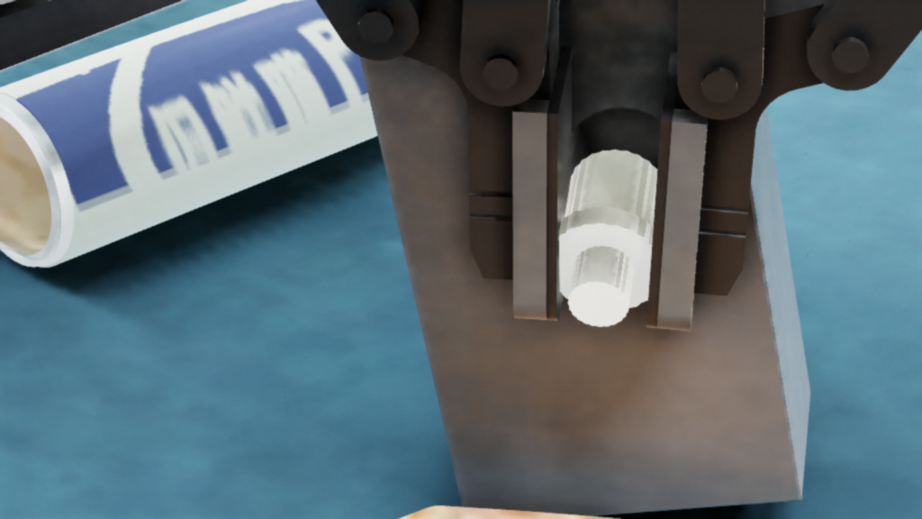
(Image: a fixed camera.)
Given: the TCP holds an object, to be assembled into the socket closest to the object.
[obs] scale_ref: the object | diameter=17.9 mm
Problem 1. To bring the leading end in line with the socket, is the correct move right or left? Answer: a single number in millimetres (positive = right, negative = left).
+0.1

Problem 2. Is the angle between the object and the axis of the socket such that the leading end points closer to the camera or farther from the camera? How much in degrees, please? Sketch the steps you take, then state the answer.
If it were straight, the object would be seen about 27° from end-on
It's seen about 40° from end-on
Its tail end leans 40 - 27 = 13° farther from the camera, so its leading end points closer to the camera
=> Closer, 13°

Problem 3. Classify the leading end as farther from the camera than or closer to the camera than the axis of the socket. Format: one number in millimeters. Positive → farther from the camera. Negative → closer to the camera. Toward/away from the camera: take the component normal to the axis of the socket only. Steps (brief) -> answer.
Leading end at [617, 183], socket at [623, 161]
Gap along the axis ≈ 3.7 mm
Pushed straight in, it lands at [620, 173]
Its miss has a component of 11.8 px farther from the camera
Scale that way ≈ 5.68 px/mm
Offset = 11.8 / 5.68 = 2.1 mm
=> +2.1
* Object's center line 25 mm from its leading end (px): [600, 291]
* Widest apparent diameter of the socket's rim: 121 px
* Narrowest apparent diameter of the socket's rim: 107 px
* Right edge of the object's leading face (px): [664, 193]
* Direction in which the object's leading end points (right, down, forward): [0.15, -0.66, 0.73]
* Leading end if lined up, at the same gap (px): [621, 172]
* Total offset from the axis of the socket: 2.1 mm
